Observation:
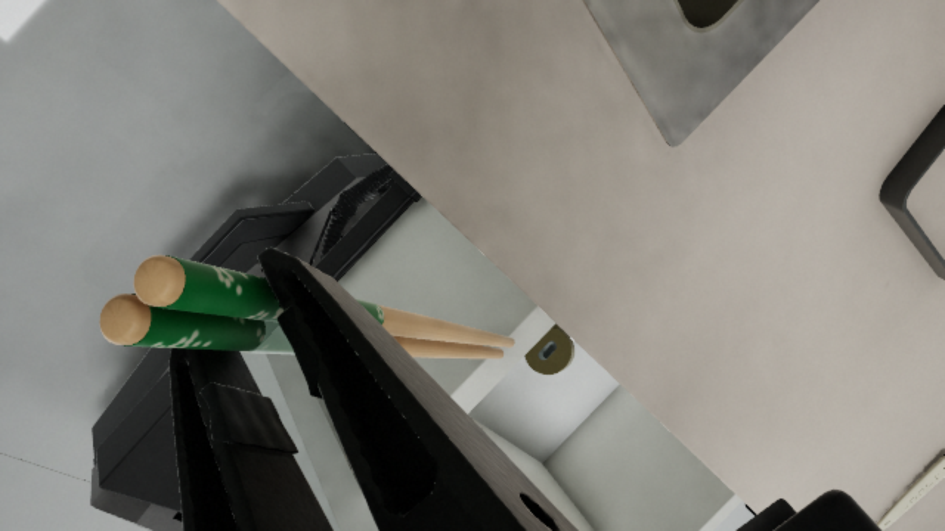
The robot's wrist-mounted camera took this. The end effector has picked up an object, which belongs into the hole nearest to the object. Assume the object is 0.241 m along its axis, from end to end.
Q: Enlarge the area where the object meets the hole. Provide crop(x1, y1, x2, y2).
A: crop(450, 310, 600, 460)
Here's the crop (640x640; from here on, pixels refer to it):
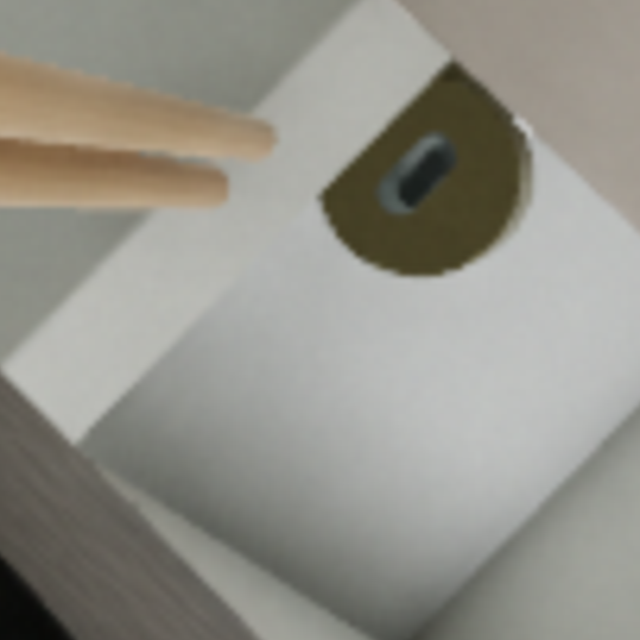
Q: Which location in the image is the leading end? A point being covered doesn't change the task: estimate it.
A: (233, 163)
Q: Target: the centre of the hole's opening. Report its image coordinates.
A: (416, 174)
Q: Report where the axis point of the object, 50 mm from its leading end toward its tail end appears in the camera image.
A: (123, 149)
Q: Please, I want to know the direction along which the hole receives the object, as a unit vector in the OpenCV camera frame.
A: [0.19, 0.12, 0.97]
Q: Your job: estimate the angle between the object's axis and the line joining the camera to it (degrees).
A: 12°
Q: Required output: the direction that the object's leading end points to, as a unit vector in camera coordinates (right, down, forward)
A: [0.25, 0.14, 0.96]
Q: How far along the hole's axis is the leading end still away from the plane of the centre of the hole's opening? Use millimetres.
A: Unclear from nearly end-on: roughly 106 to 152 mm. A look from the side would settle it.
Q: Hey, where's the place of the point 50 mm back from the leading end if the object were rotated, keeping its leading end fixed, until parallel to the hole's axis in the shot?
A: (152, 163)
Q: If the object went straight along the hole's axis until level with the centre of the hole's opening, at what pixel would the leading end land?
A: (362, 164)
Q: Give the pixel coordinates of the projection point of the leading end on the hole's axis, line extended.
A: (309, 178)
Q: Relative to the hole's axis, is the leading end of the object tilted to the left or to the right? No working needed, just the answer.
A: right
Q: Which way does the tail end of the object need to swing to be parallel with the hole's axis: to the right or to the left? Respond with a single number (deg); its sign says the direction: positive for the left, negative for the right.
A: -3
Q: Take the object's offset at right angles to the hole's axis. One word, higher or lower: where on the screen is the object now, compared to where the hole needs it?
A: higher
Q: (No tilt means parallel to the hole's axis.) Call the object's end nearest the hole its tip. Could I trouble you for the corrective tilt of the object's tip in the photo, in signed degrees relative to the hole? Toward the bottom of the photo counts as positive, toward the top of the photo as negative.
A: -2°
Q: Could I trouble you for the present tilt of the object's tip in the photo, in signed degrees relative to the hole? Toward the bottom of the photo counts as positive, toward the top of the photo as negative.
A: +2°
